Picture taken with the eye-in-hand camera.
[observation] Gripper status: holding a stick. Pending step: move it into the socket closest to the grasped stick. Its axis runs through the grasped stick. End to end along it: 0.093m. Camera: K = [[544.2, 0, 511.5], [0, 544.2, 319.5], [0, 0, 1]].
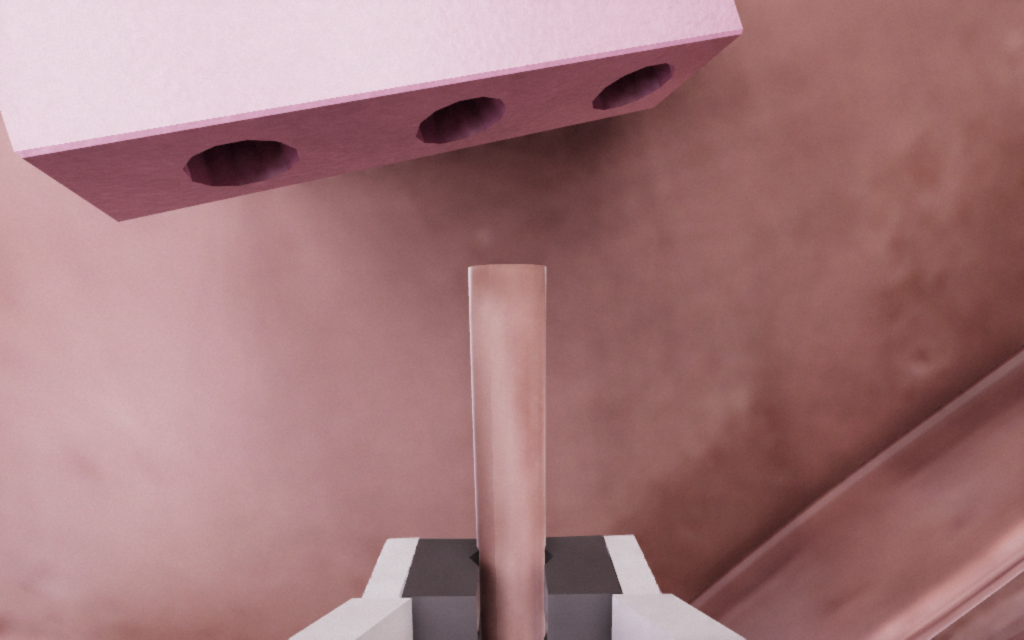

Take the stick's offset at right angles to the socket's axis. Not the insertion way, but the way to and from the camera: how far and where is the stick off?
3 mm too far from the camera
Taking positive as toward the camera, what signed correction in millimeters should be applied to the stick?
+3 mm
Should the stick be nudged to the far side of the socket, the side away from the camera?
No
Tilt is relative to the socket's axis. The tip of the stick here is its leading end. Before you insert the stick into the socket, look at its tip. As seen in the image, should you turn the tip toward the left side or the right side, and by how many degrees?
The left side, 17.4 degrees
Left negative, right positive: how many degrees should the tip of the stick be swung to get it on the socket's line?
-17.4°
